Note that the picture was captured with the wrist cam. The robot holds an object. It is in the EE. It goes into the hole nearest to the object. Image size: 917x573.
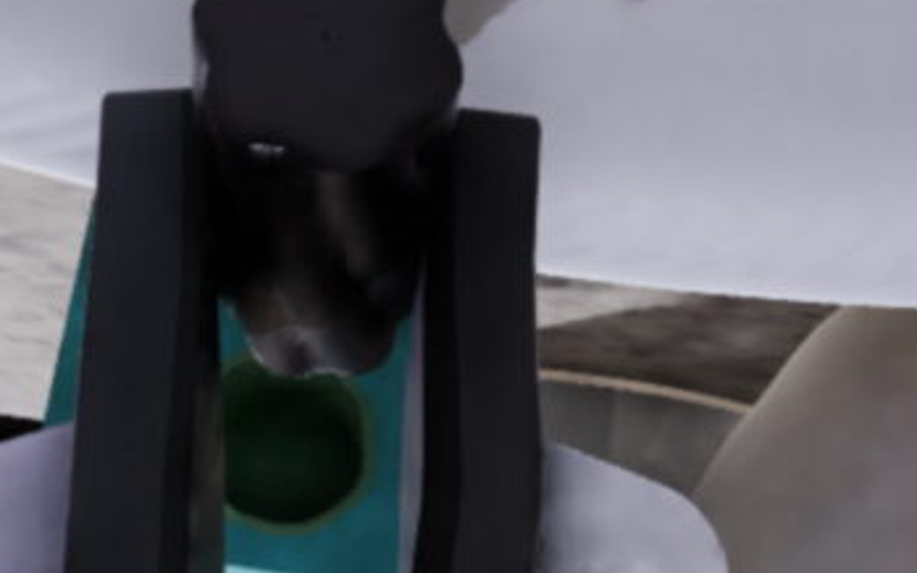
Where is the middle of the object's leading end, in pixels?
(318, 291)
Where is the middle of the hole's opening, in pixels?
(281, 437)
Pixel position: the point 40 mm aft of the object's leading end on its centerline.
(310, 51)
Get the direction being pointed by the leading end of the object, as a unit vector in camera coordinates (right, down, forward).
[-0.03, 0.40, 0.92]
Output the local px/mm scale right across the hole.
10.0
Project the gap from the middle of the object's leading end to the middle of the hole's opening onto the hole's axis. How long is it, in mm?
Hard to tell from nearly end-on: about 28 to 46 mm. A side view would help.
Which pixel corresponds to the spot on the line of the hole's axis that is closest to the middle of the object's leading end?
(262, 340)
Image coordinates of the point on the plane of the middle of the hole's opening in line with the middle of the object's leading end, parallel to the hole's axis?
(325, 398)
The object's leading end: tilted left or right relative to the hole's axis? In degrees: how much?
0 deg
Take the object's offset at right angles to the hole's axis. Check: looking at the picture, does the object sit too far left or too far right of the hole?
Too far right
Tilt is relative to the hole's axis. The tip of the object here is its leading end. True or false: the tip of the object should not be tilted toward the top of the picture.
False
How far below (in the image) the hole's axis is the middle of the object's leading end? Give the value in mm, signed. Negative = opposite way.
-4.0
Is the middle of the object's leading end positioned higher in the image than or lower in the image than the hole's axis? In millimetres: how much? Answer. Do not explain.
higher, 4.0 mm
